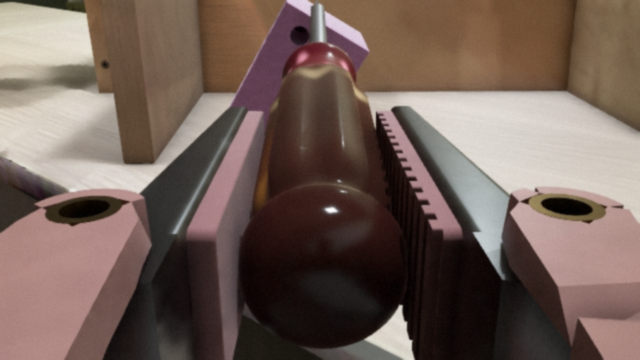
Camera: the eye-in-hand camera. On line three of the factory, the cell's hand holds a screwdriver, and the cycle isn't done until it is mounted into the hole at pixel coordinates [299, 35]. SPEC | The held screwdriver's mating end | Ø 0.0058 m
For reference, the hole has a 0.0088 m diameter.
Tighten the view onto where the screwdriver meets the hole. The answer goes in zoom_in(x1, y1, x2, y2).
zoom_in(270, 0, 370, 100)
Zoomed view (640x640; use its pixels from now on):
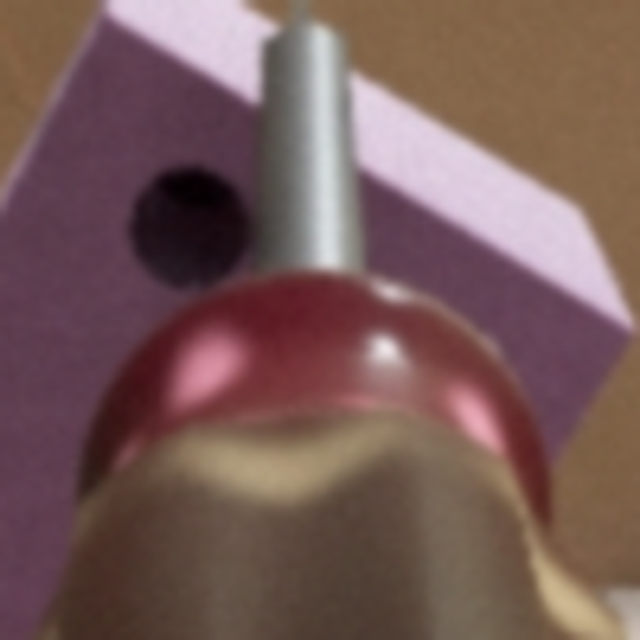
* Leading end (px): (304, 39)
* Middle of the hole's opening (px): (190, 229)
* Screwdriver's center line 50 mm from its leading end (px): (307, 210)
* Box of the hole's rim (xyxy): [130, 168, 249, 290]
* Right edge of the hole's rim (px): (251, 229)
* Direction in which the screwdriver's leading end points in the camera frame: [-0.01, -0.47, 0.88]
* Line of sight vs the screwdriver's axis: 10°

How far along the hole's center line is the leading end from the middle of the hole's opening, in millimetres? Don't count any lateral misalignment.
Unclear from nearly end-on: roughly 11 to 39 mm. A side view would settle it.
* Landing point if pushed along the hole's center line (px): (302, 14)
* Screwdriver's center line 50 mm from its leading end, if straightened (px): (309, 146)

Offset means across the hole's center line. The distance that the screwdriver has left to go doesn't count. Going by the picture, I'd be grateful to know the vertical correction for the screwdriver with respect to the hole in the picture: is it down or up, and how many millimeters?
Down, 15 mm

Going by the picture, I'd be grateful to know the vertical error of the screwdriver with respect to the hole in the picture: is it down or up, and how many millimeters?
Up, 15 mm

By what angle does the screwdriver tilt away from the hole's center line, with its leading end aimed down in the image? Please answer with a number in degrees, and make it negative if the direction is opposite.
-4

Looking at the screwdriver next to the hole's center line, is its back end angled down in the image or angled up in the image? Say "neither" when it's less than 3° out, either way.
Down

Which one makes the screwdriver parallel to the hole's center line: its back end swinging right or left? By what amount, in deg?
0°
